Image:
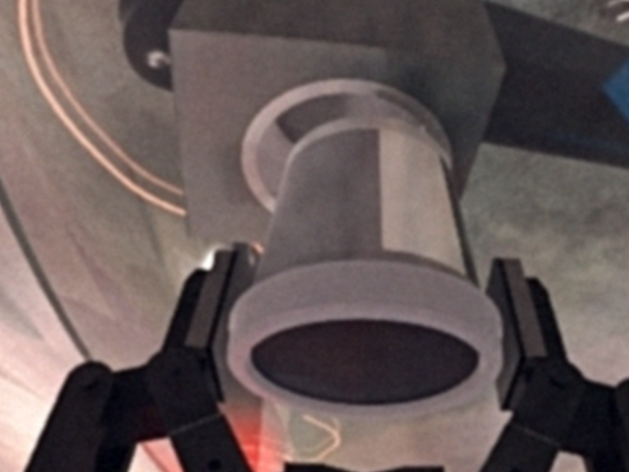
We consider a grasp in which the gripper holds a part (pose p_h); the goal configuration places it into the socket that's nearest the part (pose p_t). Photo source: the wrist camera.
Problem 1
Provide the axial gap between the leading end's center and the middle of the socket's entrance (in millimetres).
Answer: 7.0

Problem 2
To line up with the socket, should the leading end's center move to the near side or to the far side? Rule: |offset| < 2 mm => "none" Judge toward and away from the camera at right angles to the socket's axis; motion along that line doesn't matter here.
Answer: Far side

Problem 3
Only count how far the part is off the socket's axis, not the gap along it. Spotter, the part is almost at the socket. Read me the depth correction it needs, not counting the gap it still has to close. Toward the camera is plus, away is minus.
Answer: -4.0 mm

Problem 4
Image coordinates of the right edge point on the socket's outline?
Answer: (436, 169)

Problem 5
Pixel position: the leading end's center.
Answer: (368, 173)

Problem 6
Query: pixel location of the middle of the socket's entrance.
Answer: (346, 167)

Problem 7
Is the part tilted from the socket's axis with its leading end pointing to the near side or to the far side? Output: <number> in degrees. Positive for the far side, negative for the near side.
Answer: -4

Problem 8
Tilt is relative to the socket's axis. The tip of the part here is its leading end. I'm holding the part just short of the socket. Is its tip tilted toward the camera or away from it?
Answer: Toward the camera.

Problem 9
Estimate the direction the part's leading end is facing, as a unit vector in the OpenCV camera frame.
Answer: [0.06, -0.79, 0.61]

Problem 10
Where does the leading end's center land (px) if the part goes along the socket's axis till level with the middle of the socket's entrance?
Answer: (368, 158)

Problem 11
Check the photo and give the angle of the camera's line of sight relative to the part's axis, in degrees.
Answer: 47
